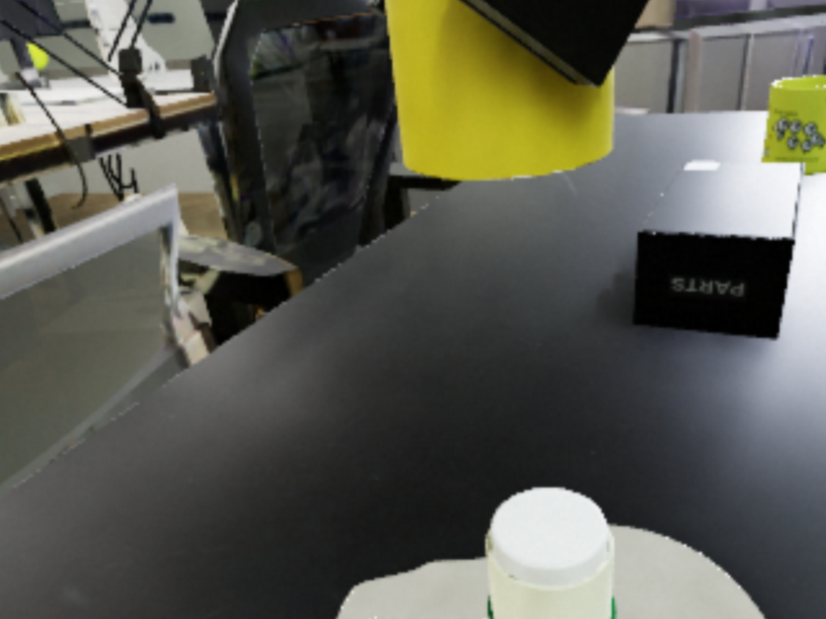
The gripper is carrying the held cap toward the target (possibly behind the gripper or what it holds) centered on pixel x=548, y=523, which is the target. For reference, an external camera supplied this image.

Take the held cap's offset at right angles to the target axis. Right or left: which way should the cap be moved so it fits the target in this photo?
right

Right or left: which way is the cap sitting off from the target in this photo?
left

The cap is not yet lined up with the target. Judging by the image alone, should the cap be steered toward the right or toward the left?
Toward the right

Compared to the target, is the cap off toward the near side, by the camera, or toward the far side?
Toward the near side, 1.3 mm.

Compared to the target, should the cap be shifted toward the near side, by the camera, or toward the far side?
Toward the far side, 1.3 mm.

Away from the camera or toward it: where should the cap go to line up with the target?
Away from it
